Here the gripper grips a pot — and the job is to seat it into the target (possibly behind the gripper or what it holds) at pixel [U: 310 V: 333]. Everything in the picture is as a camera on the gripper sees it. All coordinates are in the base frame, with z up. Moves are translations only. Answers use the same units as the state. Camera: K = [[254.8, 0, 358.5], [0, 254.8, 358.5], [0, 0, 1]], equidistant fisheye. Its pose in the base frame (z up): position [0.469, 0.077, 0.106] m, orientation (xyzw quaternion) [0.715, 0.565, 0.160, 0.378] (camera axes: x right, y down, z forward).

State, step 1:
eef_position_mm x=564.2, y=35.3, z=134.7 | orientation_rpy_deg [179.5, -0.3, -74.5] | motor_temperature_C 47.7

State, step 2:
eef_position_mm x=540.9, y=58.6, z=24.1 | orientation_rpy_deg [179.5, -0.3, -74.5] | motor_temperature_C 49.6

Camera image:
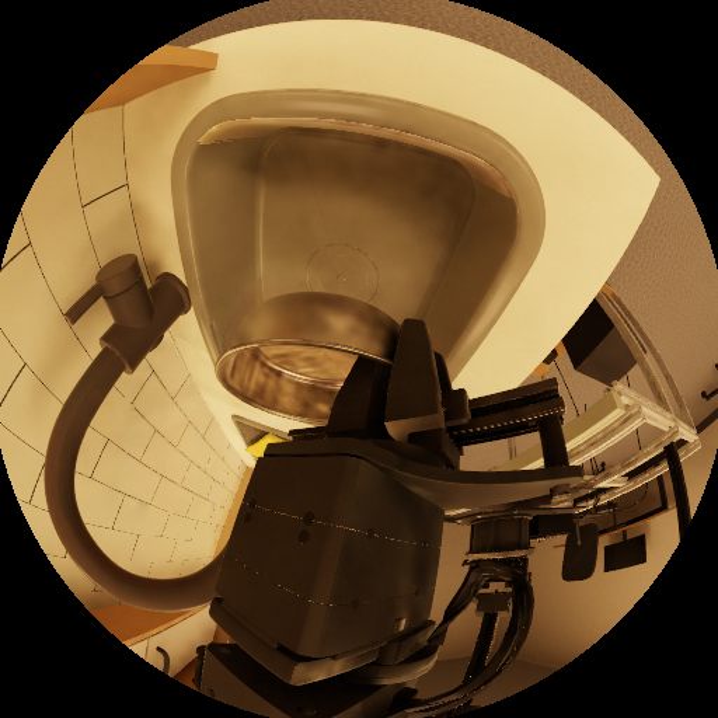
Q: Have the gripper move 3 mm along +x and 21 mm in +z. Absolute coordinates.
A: x=543.9, y=58.6, z=45.1
